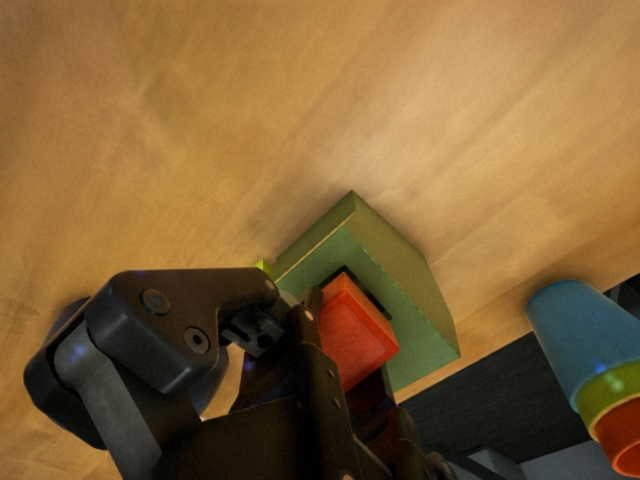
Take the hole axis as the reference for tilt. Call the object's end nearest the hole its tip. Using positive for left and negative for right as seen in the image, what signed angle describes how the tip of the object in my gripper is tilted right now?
10°
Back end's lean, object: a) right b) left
a
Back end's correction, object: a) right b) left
b
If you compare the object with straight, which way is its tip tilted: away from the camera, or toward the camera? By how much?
Away from the camera, 12 degrees
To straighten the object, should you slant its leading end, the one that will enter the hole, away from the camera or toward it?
toward
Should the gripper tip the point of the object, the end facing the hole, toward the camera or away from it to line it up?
Toward the camera
